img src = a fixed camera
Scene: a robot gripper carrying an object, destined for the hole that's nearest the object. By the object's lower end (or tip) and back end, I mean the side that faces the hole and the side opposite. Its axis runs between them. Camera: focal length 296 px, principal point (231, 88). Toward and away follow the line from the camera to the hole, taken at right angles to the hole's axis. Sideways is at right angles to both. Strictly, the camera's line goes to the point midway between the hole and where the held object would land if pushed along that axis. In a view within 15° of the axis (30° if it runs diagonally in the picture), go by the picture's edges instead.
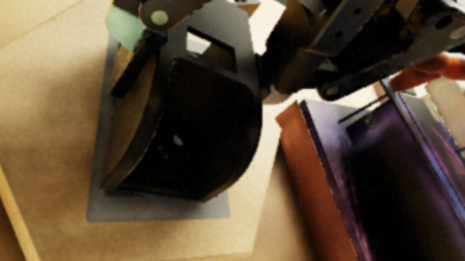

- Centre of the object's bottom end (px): (164, 109)
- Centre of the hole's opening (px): (165, 107)
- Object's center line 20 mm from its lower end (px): (185, 87)
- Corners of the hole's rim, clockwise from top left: (120, 29), (202, 54), (218, 197), (104, 195)
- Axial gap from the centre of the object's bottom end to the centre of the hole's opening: 3.2 mm
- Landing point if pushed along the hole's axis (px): (161, 112)

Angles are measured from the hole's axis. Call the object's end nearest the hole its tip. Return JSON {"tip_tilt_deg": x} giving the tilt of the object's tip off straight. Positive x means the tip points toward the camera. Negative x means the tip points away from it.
{"tip_tilt_deg": 3}

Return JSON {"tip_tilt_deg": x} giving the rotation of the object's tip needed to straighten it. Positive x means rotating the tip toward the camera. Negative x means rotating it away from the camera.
{"tip_tilt_deg": -3}

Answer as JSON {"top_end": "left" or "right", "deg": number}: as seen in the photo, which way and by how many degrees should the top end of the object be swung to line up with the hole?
{"top_end": "left", "deg": 3}

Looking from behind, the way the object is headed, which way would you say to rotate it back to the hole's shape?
Counterclockwise.

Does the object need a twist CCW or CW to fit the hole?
It needs a 5° twist CCW.

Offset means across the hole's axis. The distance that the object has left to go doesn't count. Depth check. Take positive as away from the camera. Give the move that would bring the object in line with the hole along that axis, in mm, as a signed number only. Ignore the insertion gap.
+4.1

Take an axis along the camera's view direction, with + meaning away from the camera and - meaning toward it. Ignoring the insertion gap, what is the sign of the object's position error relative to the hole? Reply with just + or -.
-
